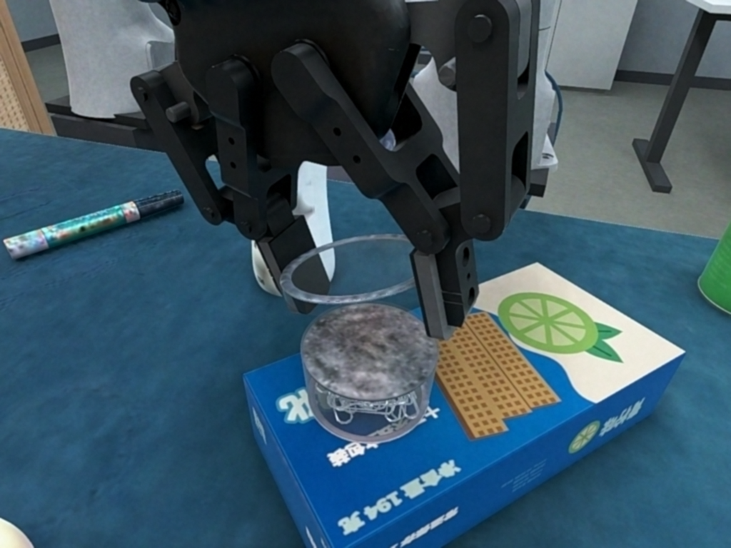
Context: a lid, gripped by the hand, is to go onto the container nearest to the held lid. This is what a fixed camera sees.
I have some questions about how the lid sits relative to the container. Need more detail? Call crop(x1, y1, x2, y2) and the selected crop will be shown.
crop(190, 210, 490, 510)
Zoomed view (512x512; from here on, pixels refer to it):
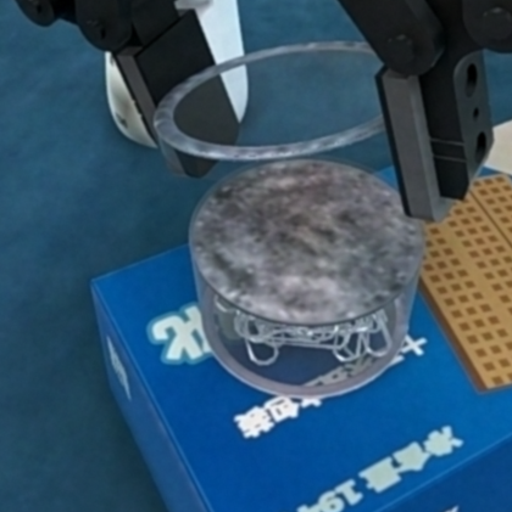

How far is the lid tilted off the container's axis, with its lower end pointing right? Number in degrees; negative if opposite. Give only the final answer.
10

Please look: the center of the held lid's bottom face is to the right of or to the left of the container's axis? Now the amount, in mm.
4 mm left

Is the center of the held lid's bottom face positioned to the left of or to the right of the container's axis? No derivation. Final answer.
Left

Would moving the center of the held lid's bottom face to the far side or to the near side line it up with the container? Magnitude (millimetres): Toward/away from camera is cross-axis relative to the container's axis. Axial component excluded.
1 mm to the near side

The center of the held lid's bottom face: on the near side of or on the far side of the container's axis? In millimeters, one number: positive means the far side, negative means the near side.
1

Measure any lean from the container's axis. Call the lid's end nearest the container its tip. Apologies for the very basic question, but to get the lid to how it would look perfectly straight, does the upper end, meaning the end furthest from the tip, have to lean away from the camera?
No

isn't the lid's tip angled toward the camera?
yes
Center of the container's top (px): [307, 232]
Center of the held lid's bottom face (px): [294, 115]
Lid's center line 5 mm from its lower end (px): [290, 95]
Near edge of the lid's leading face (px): [285, 182]
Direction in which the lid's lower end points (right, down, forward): [0.15, 0.90, 0.40]
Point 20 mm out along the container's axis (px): [309, 171]
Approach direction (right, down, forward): [-0.02, 0.81, 0.59]
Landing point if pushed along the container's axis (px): [291, 229]
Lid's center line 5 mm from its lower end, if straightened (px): [294, 97]
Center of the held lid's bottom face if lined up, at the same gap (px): [311, 118]
